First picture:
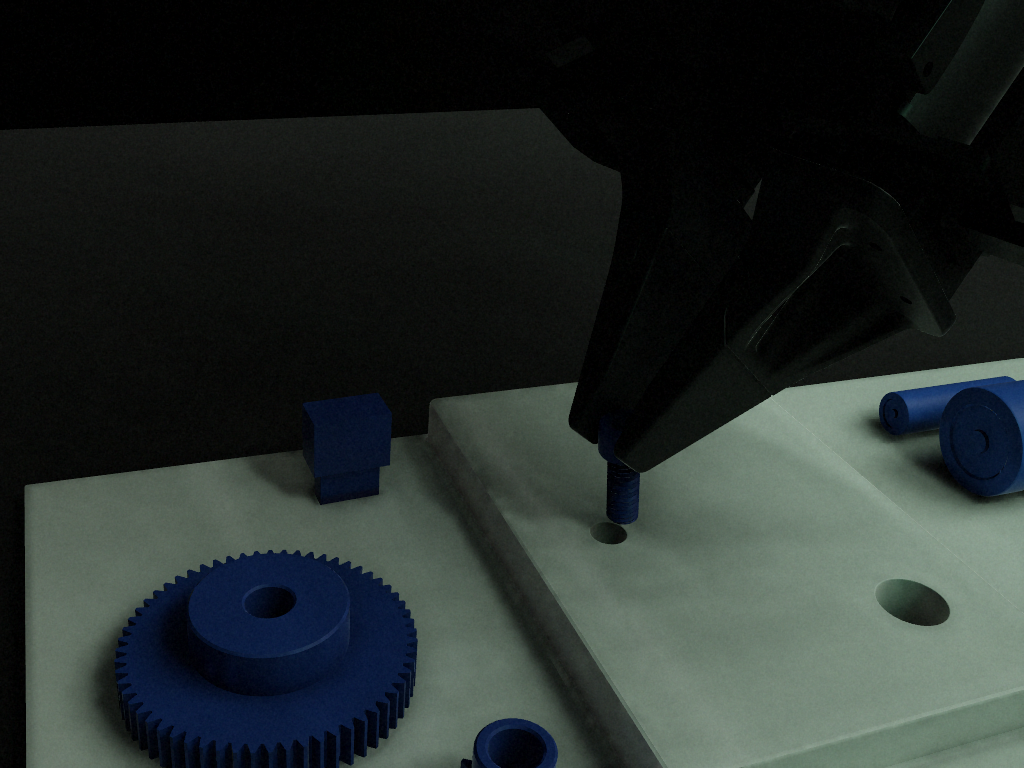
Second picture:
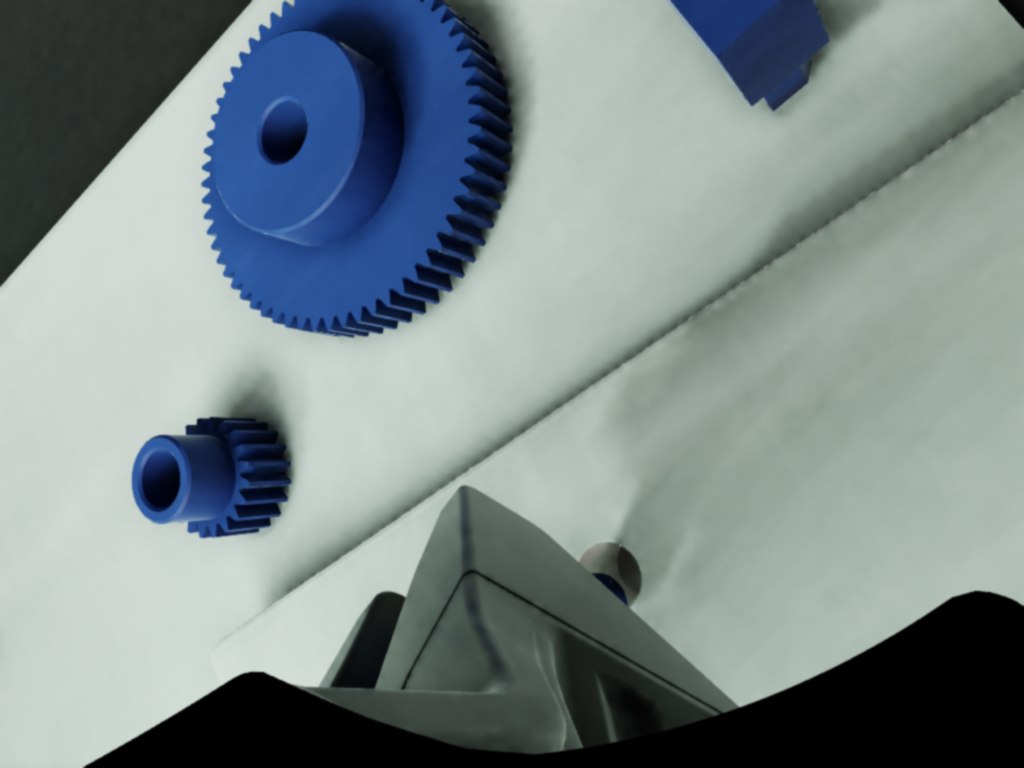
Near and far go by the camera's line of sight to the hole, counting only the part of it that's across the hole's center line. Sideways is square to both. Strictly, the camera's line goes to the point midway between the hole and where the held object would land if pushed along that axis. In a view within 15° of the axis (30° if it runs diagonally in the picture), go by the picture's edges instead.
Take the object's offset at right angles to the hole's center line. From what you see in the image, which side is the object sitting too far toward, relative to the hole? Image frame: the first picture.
The right

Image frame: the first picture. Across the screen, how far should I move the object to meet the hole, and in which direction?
2.7 mm to the left

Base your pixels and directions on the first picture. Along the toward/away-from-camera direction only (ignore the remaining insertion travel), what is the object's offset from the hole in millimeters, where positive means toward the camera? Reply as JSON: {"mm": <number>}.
{"mm": -1.2}

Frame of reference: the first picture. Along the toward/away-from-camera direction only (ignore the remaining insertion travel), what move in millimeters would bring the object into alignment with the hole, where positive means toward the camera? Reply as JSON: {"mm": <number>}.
{"mm": 1.2}

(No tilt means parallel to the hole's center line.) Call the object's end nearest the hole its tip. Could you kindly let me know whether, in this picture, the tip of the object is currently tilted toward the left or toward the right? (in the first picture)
The tip is tilted toward the right.

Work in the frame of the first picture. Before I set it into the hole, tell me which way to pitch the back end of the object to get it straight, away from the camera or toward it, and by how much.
Away from the camera by 6°
